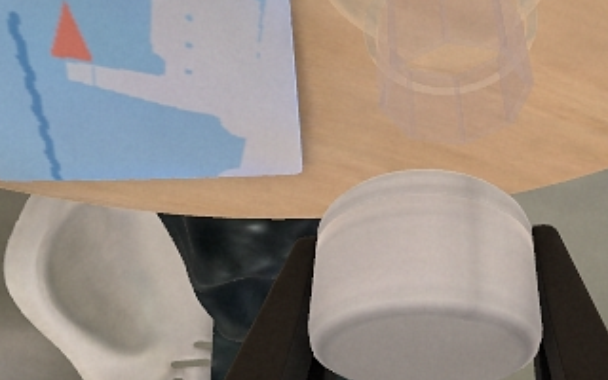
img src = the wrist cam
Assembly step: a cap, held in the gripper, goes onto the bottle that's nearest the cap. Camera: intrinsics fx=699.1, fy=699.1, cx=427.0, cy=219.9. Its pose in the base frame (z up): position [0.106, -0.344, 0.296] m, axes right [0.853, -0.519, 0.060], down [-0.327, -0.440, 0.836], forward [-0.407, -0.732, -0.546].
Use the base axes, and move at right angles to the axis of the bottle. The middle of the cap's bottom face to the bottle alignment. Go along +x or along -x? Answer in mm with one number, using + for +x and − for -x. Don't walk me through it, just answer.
7
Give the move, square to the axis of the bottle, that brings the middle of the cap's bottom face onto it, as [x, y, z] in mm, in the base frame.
[6.6, -2.2, 0.0]
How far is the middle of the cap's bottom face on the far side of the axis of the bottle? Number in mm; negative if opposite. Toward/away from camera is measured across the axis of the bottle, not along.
1
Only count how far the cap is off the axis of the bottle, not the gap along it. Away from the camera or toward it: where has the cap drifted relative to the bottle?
Away from it
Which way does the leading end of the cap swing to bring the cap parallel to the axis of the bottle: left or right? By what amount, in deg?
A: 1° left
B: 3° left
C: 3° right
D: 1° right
B
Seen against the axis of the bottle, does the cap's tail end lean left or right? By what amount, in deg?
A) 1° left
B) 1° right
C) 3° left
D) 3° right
C
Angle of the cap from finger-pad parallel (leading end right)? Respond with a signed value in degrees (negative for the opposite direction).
0
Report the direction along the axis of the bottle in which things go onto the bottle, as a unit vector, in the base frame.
[0.00, 0.00, -1.00]
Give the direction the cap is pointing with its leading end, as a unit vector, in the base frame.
[0.05, -0.03, -1.00]
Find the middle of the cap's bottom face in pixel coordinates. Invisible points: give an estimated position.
(424, 225)
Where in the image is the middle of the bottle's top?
(455, 95)
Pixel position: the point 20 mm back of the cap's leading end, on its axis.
(425, 346)
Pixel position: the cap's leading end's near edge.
(416, 163)
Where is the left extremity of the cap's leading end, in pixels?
(324, 229)
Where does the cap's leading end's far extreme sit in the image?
(431, 273)
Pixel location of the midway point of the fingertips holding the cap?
(427, 249)
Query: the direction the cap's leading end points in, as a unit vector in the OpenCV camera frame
[0.00, -0.84, 0.55]
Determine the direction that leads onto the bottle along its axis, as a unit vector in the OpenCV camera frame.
[-0.06, -0.84, 0.55]
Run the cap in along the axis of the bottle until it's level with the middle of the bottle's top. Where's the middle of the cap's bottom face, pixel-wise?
(416, 103)
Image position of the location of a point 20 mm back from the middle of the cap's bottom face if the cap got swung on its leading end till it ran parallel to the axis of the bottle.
(433, 345)
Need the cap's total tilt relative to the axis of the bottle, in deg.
3°
